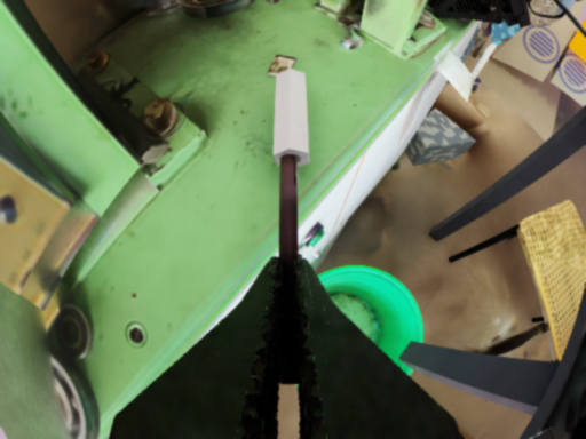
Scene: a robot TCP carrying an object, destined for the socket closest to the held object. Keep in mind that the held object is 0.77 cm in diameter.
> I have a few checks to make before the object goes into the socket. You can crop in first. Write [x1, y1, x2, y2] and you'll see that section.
[230, 100, 350, 220]
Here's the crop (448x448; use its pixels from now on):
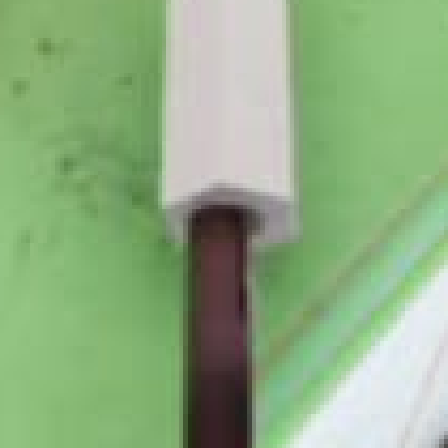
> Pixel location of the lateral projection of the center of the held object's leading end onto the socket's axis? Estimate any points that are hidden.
(230, 238)
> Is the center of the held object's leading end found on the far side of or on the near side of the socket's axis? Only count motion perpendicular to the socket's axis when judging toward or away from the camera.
near side
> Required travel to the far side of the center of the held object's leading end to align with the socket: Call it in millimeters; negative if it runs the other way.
3.8
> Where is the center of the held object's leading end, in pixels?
(217, 222)
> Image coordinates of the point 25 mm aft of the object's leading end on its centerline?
(217, 408)
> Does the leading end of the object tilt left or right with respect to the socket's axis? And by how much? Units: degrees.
left, 0.1°
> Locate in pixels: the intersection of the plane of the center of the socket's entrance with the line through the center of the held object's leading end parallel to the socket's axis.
(217, 207)
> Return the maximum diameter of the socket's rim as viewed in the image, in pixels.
68 px
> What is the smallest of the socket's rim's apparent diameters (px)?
35 px
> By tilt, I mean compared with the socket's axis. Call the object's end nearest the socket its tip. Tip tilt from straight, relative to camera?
3.7° away from the camera.
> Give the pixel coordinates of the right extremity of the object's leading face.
(248, 222)
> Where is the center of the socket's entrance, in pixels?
(230, 222)
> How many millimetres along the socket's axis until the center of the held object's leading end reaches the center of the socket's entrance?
2.3 mm
